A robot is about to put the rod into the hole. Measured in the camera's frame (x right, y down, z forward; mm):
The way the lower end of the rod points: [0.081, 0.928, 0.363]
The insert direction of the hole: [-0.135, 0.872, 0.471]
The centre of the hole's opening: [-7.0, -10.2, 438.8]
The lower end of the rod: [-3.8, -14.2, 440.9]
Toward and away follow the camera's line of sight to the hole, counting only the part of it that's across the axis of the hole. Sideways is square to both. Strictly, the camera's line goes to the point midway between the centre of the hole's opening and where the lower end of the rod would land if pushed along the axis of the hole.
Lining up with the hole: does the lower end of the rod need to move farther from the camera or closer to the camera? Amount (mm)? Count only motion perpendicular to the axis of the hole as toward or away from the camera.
closer, 3.9 mm
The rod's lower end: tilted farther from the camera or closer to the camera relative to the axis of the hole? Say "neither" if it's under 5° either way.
closer
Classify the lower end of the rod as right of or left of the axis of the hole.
right
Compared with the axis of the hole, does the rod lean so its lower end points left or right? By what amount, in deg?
right, 13°
